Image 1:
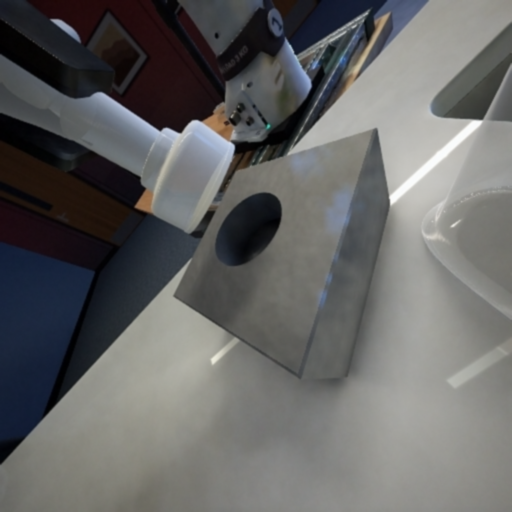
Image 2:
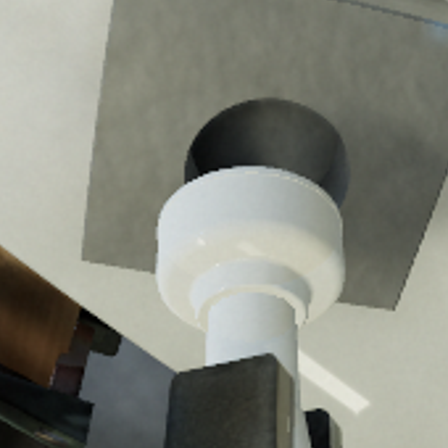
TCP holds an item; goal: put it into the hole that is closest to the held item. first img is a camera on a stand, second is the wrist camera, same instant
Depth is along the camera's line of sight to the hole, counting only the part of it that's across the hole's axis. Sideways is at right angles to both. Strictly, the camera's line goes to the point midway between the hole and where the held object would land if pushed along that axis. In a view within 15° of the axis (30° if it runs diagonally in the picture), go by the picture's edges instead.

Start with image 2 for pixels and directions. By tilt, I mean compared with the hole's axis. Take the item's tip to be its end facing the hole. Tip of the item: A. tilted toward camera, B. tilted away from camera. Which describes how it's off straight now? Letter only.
A
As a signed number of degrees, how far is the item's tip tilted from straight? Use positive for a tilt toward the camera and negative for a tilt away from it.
+17.6°
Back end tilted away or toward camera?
away
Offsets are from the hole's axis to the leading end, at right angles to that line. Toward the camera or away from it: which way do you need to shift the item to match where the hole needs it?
Toward
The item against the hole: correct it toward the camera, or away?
toward the camera
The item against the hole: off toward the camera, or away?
away
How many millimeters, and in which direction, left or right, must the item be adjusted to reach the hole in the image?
5.1 mm, right
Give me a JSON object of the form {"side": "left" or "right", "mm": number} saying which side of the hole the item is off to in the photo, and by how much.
{"side": "left", "mm": 5.1}
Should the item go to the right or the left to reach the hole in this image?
The right
